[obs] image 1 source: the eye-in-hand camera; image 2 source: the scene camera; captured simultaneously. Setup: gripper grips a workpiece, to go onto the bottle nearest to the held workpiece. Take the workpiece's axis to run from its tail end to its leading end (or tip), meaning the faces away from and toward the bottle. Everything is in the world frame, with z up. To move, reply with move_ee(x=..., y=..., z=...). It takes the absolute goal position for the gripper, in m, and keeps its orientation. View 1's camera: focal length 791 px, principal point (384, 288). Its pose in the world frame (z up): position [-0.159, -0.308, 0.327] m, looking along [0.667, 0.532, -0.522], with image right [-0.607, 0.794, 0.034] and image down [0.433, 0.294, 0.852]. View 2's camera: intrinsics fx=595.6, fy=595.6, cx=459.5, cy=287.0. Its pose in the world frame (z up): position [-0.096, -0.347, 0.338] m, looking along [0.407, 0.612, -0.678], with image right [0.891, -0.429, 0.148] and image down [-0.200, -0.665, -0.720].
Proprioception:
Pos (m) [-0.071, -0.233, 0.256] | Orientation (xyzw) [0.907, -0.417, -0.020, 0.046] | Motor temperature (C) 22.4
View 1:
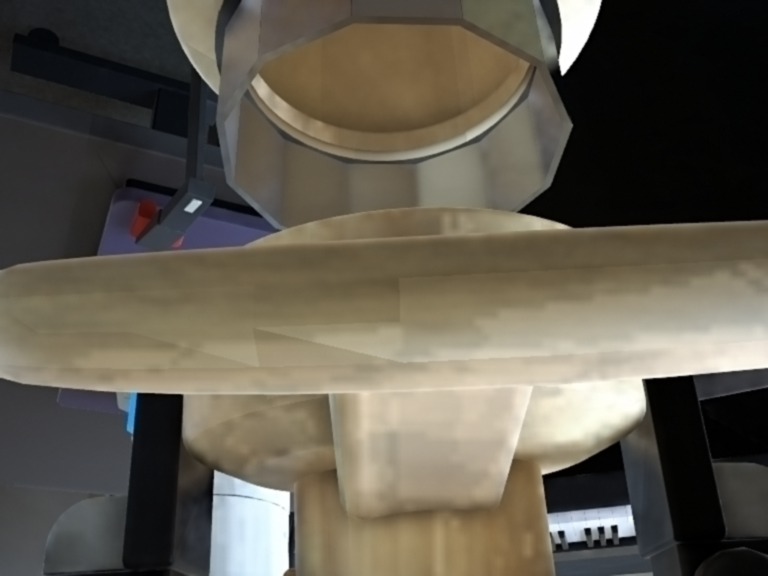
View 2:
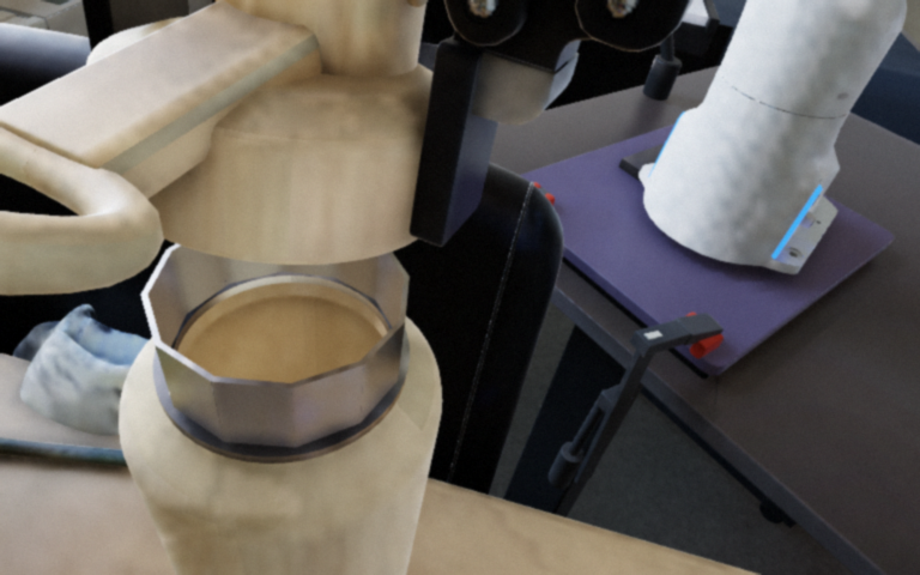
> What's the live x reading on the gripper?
-0.071 m
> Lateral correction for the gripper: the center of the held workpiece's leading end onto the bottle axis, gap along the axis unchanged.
move_ee(x=-0.074, y=-0.236, z=0.256)
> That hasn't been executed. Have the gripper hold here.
move_ee(x=-0.071, y=-0.233, z=0.256)
